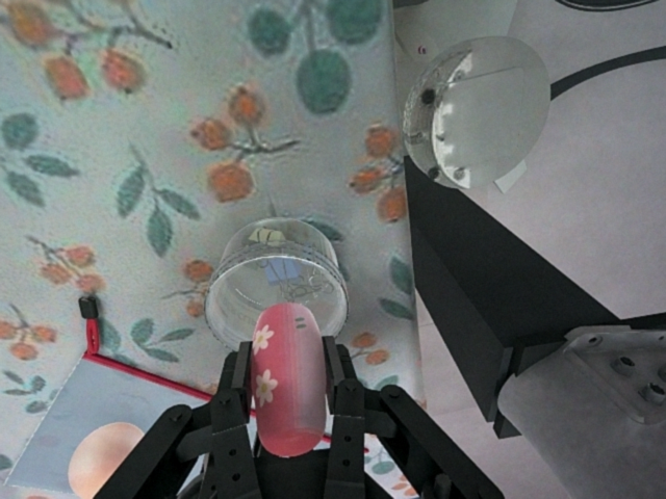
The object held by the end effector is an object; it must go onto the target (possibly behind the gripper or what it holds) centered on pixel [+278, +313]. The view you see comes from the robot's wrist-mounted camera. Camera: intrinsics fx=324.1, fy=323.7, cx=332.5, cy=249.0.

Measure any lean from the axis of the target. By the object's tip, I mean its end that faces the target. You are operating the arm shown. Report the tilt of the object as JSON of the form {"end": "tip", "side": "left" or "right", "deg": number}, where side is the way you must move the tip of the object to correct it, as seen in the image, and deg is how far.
{"end": "tip", "side": "right", "deg": 4}
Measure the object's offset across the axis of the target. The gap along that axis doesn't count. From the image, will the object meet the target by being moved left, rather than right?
Yes
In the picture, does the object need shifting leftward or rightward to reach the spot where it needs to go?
It needs shifting leftward.
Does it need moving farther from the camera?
Yes.
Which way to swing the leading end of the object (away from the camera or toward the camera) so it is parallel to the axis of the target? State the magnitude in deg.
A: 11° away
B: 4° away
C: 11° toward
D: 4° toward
A
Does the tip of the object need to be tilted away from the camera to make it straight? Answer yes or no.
yes
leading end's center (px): (285, 319)
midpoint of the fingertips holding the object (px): (288, 358)
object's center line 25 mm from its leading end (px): (288, 356)
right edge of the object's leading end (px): (313, 318)
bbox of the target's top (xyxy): [203, 251, 348, 362]
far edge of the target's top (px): (276, 362)
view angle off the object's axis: 54°
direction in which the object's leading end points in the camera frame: [-0.16, -0.66, 0.74]
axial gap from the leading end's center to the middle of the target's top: 13 mm
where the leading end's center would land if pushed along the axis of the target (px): (286, 306)
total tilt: 11°
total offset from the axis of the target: 8 mm
